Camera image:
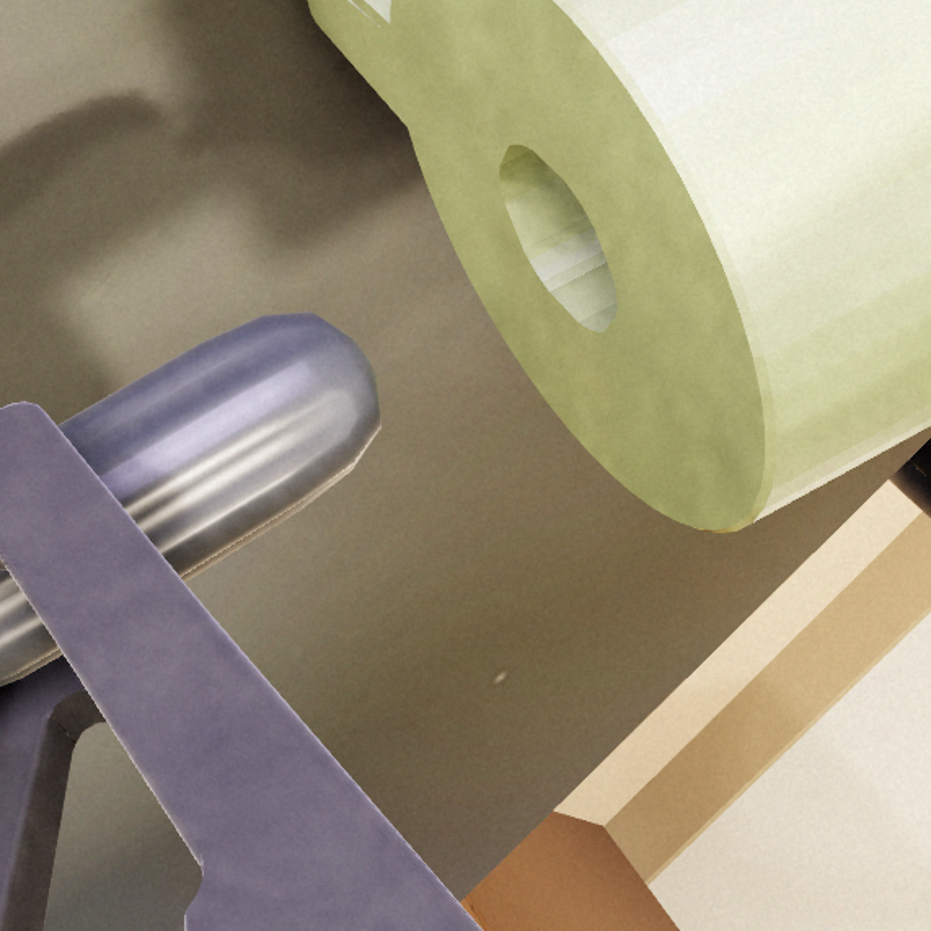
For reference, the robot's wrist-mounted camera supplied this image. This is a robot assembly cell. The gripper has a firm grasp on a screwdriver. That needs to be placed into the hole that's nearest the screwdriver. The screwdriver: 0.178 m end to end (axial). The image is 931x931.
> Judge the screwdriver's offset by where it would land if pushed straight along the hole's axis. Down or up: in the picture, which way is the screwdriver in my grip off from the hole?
down
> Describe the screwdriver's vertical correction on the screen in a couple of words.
Move it up
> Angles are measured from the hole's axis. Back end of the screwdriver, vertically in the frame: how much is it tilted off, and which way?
4°, down
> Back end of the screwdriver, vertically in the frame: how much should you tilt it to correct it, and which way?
4°, up
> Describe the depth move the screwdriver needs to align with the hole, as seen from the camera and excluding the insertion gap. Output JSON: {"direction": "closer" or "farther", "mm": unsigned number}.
{"direction": "closer", "mm": 5.0}
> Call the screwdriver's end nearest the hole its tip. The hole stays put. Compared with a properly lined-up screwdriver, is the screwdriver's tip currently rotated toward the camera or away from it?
The tip is rotated 3° toward the camera.
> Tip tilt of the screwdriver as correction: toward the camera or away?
As correction, the tip should be tilted 3° away from the camera.
